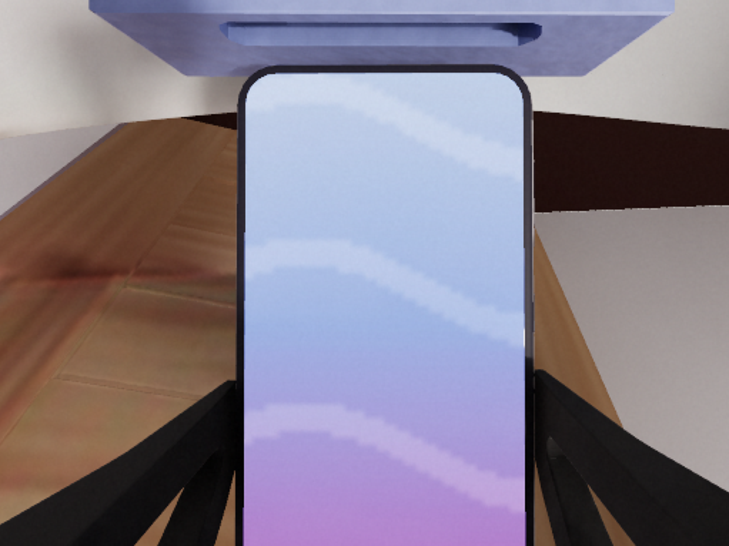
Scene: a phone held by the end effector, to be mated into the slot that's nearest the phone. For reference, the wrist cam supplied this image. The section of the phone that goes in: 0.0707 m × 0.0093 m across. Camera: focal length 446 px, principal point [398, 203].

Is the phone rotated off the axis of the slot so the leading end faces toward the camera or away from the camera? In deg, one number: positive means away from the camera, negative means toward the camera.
-1

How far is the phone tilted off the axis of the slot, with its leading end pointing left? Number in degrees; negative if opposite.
-1

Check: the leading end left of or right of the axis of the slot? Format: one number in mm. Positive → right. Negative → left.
0.5

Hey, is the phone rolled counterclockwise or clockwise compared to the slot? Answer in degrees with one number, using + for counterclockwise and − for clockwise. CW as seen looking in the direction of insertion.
2
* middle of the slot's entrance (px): [383, 35]
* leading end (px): [385, 65]
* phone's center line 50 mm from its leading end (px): [384, 273]
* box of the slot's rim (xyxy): [212, 21, 549, 46]
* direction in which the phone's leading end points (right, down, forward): [0.00, -1.00, 0.02]
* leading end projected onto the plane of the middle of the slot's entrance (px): [385, 37]
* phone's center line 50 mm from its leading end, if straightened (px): [386, 274]
